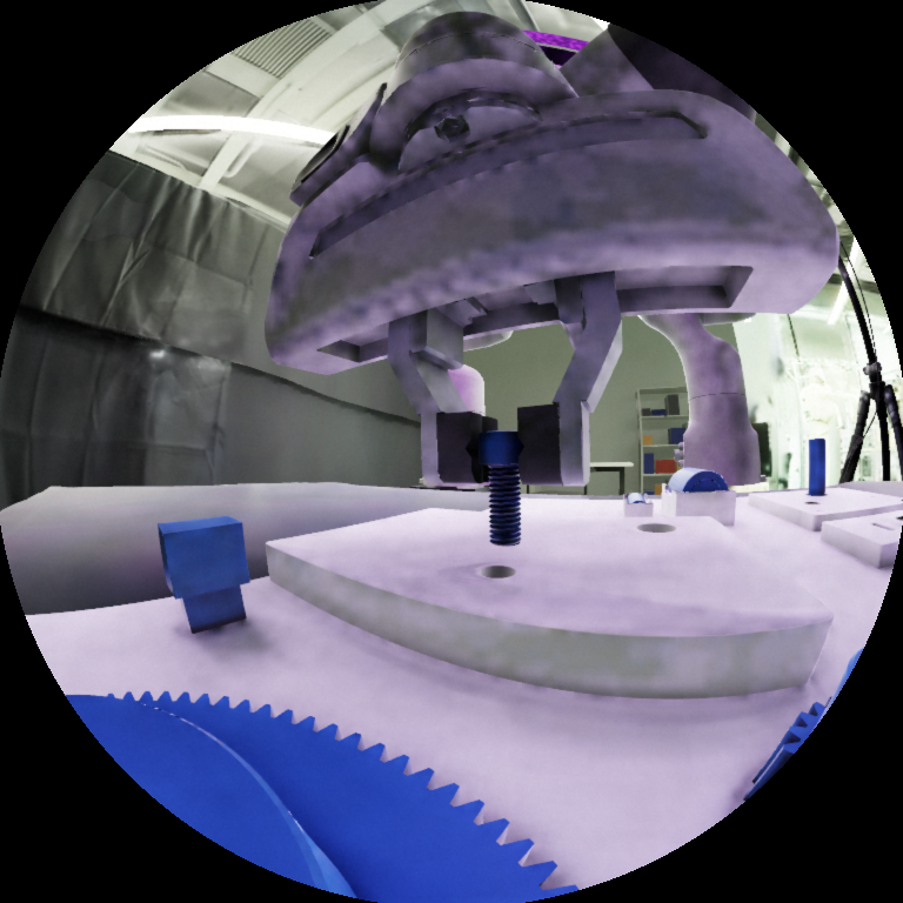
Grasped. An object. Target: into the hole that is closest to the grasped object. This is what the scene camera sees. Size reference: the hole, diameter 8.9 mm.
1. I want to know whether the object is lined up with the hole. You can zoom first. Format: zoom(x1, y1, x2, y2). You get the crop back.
zoom(380, 410, 610, 640)
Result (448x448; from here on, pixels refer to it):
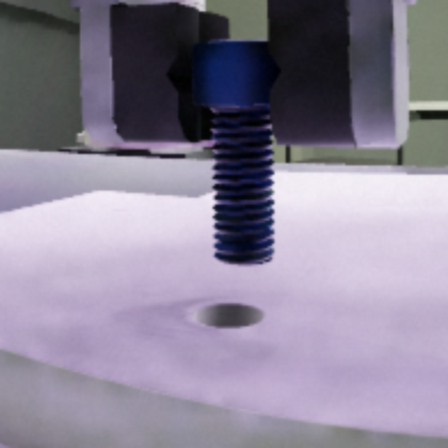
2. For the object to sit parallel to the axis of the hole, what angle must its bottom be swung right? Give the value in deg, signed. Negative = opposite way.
0
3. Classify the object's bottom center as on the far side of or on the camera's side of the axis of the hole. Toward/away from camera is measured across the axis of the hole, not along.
far side
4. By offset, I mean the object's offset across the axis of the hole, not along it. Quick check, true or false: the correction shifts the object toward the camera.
True
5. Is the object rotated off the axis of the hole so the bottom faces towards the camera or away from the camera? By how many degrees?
1° away
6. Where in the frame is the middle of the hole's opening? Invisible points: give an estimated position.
(229,314)
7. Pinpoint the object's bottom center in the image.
(244,257)
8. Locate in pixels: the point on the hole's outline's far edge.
(229,303)
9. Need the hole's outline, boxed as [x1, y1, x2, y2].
[194, 303, 263, 327]
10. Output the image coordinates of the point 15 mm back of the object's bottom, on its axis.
(244,145)
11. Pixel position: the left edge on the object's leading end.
(212,257)
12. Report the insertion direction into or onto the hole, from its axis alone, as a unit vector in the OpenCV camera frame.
[0.01, 1.00, -0.03]
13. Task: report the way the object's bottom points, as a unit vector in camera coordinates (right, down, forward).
[0.01, 1.00, -0.01]
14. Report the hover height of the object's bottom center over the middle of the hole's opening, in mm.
7
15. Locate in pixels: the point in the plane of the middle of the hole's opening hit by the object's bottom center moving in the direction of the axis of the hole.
(243,304)
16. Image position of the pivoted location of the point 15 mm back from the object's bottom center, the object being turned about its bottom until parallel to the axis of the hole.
(244,144)
